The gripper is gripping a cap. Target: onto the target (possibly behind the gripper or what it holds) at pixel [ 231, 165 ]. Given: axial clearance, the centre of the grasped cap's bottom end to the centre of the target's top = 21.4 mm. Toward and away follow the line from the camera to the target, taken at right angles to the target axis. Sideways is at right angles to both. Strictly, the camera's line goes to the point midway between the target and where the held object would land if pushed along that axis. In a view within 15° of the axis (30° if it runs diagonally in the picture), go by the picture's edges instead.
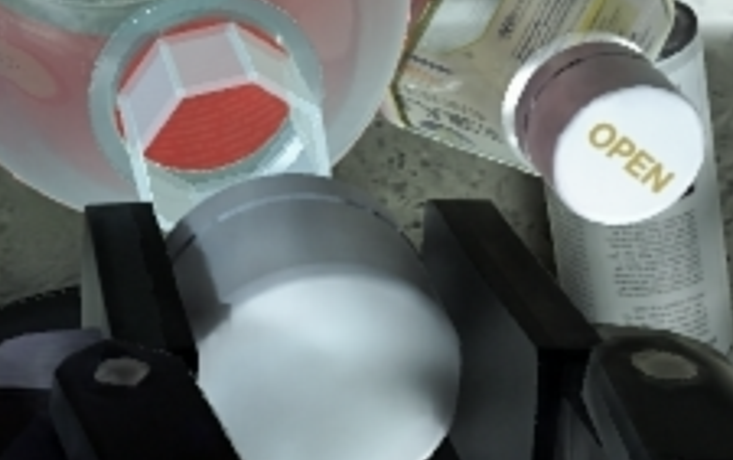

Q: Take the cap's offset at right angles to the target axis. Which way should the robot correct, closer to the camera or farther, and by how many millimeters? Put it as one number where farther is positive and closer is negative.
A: -5.8 mm
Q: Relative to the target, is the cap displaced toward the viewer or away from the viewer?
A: Away from the viewer
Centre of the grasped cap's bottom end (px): (280, 291)
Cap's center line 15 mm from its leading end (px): (310, 368)
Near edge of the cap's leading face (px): (237, 180)
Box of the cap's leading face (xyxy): [144, 171, 416, 404]
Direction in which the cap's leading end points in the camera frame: [-0.04, -0.40, 0.92]
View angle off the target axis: 28°
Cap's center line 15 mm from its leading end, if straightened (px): (310, 366)
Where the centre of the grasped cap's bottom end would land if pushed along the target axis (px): (246, 203)
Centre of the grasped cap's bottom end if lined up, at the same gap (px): (265, 250)
